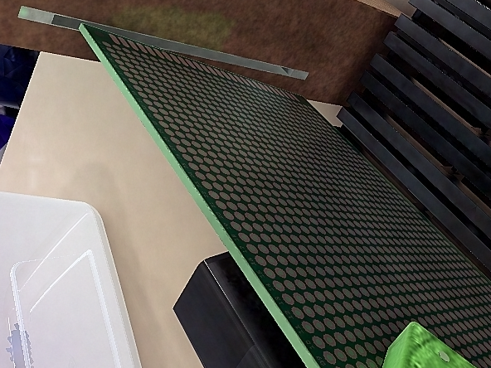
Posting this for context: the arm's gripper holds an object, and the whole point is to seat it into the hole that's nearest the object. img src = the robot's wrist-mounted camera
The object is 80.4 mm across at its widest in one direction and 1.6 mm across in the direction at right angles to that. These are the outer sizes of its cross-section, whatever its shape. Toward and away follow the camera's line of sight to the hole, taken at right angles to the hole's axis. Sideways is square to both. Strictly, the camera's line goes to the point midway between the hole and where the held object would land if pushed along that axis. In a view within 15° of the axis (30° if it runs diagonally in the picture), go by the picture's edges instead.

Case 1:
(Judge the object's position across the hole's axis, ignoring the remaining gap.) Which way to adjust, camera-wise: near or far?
Near.
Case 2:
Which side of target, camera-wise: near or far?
Far.
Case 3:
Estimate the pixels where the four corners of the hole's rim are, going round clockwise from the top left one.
(54, 14), (293, 69), (290, 76), (51, 23)
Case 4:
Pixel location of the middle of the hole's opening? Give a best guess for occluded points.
(193, 50)
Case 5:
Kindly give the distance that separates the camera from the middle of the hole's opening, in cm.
16.5 cm
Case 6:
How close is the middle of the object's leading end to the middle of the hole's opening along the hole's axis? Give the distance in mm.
8.6 mm
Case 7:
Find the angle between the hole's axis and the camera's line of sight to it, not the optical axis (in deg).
41
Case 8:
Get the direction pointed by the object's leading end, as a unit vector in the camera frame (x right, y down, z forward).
[-0.54, -0.60, 0.59]
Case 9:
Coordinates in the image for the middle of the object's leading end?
(211, 68)
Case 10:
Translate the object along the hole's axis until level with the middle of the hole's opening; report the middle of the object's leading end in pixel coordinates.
(198, 52)
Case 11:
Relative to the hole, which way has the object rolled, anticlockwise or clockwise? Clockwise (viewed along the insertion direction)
clockwise
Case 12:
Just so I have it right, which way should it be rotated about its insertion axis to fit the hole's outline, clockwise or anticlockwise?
Anticlockwise
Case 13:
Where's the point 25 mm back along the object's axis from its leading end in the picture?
(257, 120)
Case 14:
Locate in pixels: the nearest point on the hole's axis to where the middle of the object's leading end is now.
(207, 66)
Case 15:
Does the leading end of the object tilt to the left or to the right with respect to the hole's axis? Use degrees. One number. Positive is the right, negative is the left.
-1
